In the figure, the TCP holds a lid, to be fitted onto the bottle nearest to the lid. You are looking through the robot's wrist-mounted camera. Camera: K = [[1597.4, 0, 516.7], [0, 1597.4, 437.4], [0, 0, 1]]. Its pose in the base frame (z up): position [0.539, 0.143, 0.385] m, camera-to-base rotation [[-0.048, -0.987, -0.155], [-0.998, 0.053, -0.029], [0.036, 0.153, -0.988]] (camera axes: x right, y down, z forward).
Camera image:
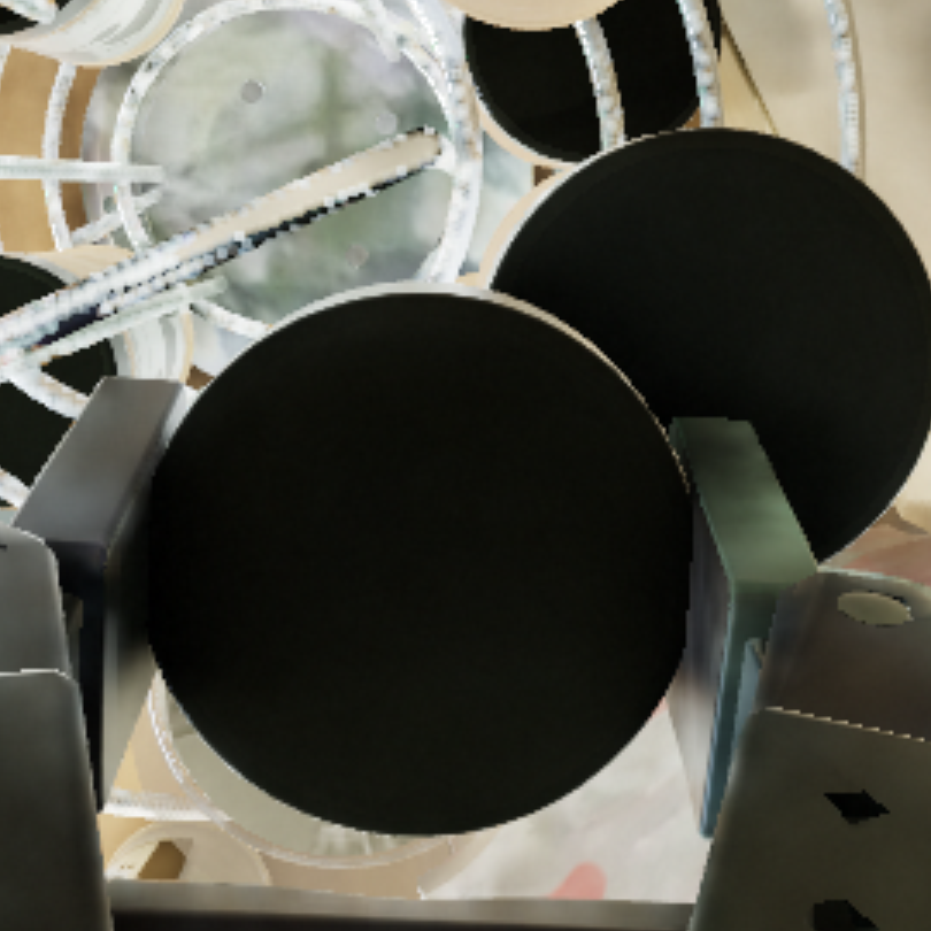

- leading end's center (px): x=422, y=540
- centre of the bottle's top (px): x=340, y=691
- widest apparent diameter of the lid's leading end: 519 px
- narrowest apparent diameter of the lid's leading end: 502 px
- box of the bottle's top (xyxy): [164, 520, 514, 856]
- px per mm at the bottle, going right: 9.5
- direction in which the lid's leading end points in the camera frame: [-0.05, -0.16, 0.99]
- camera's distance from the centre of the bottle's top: 17.2 cm
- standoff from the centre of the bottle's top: 27 mm
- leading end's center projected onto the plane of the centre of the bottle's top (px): x=428, y=483
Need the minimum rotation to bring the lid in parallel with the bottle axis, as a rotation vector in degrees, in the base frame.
[-1, 1, 0]
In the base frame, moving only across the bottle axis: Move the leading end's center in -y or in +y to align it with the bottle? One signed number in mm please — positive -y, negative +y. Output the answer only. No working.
-10
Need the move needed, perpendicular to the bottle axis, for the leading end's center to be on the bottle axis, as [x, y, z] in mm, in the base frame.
[-21.8, 10.5, 0.0]
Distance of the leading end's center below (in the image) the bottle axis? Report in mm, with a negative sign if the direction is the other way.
-22
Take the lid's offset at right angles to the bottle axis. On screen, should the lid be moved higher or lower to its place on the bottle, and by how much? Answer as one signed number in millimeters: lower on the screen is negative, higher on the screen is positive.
-22 mm
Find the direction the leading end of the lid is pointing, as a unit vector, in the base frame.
[0.01, 0.01, -1.00]
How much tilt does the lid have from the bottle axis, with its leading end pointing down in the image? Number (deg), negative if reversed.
-1
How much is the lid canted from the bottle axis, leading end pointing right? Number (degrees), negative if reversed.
-1
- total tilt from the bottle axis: 1°
